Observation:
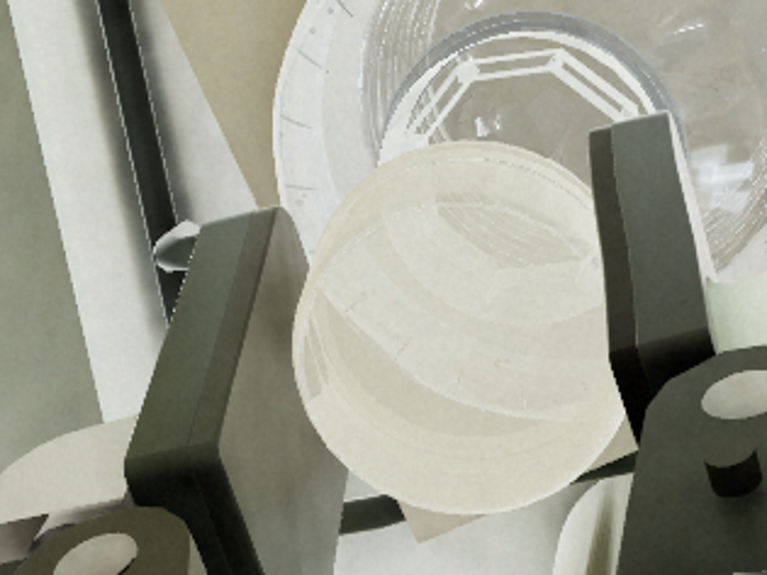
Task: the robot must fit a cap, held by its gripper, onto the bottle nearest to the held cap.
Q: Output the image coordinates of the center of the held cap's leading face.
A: [472, 299]
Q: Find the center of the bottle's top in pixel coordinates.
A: [522, 180]
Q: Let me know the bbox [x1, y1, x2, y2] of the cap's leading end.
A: [310, 141, 637, 452]
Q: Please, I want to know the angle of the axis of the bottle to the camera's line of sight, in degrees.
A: 8°
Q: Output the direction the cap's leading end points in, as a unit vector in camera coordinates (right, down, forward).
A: [0.06, -0.21, 0.98]
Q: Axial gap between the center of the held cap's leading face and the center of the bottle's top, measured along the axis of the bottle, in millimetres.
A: Unclear when looking along the axis: probably 0 to 12 mm. A look from the side would help.
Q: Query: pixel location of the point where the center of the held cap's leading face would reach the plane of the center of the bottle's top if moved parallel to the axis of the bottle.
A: [478, 290]
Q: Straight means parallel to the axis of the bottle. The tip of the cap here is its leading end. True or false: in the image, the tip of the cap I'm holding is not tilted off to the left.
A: False
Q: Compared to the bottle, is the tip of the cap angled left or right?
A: Left.
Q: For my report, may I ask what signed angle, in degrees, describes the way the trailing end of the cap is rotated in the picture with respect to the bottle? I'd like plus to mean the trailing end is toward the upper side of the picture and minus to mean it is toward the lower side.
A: -10°
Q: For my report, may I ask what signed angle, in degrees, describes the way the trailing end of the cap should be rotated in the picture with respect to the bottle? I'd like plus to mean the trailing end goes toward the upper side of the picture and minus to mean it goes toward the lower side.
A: +10°
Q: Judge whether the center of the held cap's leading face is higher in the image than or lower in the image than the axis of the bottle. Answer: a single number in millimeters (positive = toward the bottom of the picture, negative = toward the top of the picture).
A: 9.5
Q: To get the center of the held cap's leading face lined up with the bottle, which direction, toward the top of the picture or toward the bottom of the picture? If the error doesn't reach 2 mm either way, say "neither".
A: Up
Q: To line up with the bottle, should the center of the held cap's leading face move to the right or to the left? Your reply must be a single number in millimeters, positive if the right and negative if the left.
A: 3.8
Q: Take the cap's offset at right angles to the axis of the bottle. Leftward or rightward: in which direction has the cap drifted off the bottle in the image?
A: Leftward
